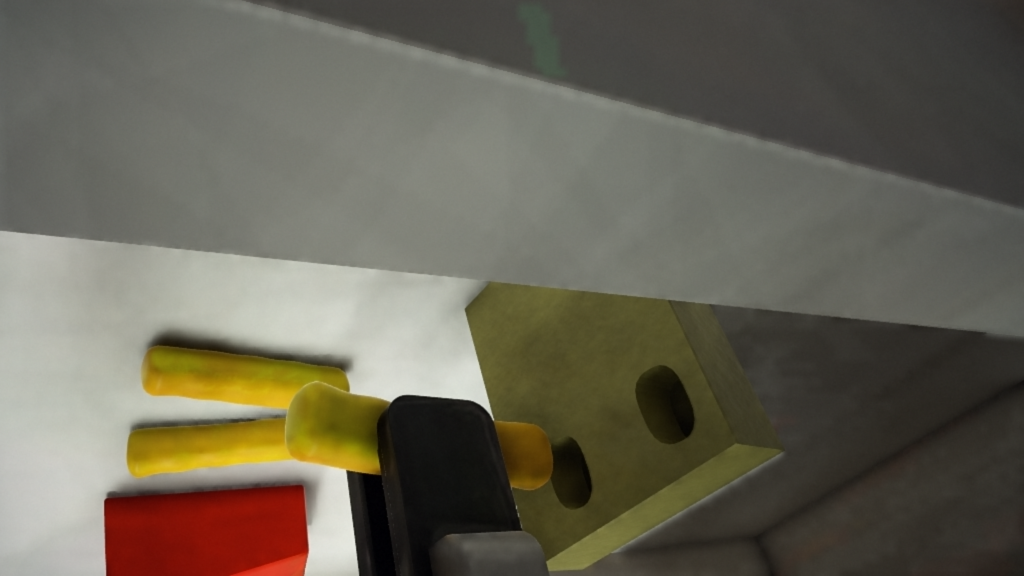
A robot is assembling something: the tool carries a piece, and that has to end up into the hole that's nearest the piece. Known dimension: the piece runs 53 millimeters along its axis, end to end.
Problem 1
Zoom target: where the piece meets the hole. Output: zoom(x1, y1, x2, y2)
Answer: zoom(220, 136, 660, 576)
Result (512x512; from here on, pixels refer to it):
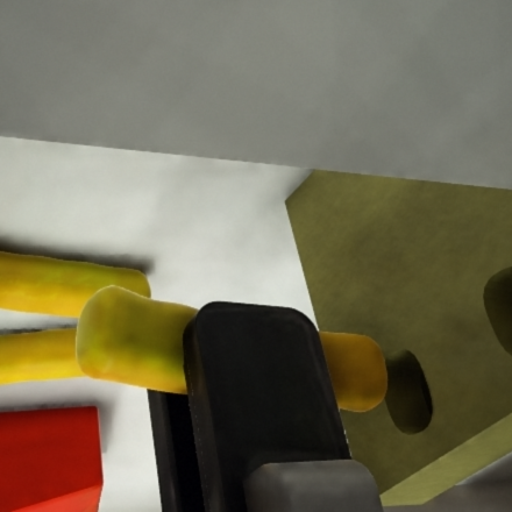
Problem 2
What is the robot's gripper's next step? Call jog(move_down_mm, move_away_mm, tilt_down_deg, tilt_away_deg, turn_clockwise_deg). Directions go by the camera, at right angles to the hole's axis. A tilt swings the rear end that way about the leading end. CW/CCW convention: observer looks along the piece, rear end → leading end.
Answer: jog(2.7, 3.5, 4, -6, 0)
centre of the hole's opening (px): (405, 391)
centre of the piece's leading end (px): (376, 374)
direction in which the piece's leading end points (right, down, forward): [0.82, 0.25, 0.51]
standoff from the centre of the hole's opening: 11.0 mm
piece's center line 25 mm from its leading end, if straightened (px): (261, 364)
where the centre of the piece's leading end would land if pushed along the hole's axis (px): (419, 377)
